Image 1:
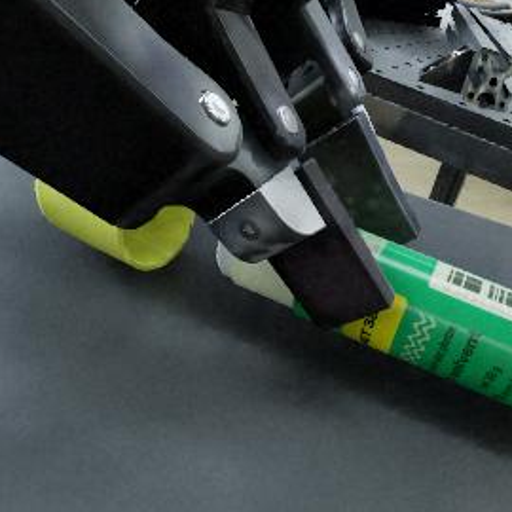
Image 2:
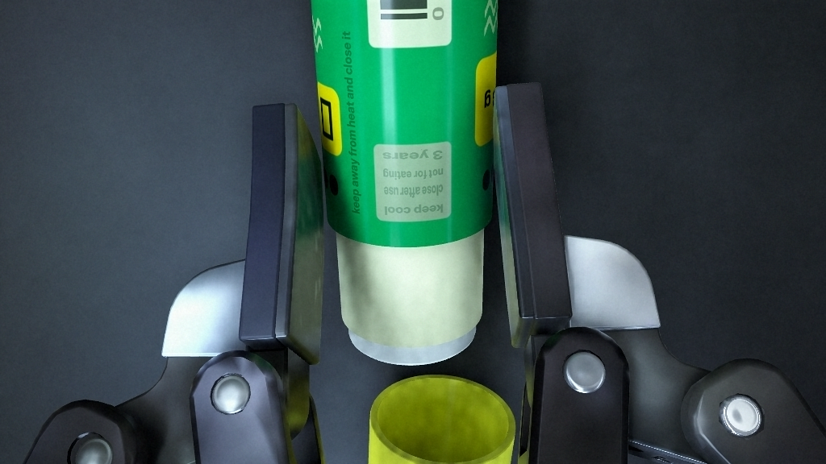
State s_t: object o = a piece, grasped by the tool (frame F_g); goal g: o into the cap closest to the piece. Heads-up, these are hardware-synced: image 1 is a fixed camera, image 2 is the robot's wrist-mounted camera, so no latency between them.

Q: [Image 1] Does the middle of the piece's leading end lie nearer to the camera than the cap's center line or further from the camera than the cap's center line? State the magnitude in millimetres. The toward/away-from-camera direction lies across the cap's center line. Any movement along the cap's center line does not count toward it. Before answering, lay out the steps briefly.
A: Image 1: leading end at [239, 236], cap at [160, 222]
Image 2: leading end at [412, 330], cap at [442, 416]
Let g be the gap along the axis, d the offset away from image 1's camera, and s the offset downward in image 1
s ≈ -6.5 mm
In image 1 it looks 20.2 mm out along the axis: 0.8 g + 0.6 d + 0.02 s = 20.2
In image 2 it looks -7.5 mm across the axis (right is positive): -0.82 d + 0.57 s = -7.5
Solving: g = 21.9 mm, d = 4.6 mm
Answer: further, 4.6 mm
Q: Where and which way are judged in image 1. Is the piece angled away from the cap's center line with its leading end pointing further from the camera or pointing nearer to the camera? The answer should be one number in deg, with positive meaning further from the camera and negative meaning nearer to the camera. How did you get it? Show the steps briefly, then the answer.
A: If it were straight, the piece would be seen about 62° from end-on
It's seen about 65° from end-on
Its tail end leans 65 - 62 = 3° further from the camera, so its leading end points nearer to the camera
Answer: -3
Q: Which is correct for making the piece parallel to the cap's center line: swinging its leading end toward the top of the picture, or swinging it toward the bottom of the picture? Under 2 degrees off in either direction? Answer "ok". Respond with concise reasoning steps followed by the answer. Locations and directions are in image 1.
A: Leading end at [239, 236]
50 mm back along its center line: [395, 300]
If it were straight, that would be at [390, 308]
The difference has a component of 9.3 px toward the top of the picture
At about 3.55 px/mm, that's 9.3 / 3.55 = 2.6 mm
Its tail end leans asin(2.6 / 50) = 3° that way, so its leading end points toward the bottom of the picture
Answer: up
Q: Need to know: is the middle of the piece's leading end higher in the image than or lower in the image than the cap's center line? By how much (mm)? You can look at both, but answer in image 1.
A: higher, 6.5 mm
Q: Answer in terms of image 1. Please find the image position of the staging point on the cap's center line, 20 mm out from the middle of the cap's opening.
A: [217, 250]
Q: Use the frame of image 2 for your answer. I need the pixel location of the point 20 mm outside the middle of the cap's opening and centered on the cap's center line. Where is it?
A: [450, 335]
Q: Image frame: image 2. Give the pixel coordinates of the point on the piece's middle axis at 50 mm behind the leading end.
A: [406, 74]
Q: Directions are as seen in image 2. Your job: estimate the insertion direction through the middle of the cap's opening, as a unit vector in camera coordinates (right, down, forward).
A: [-0.06, 0.91, 0.40]
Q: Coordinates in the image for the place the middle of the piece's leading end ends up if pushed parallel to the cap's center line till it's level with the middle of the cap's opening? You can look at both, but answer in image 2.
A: [406, 421]
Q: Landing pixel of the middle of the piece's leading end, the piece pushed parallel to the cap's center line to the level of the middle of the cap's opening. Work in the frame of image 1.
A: [178, 206]
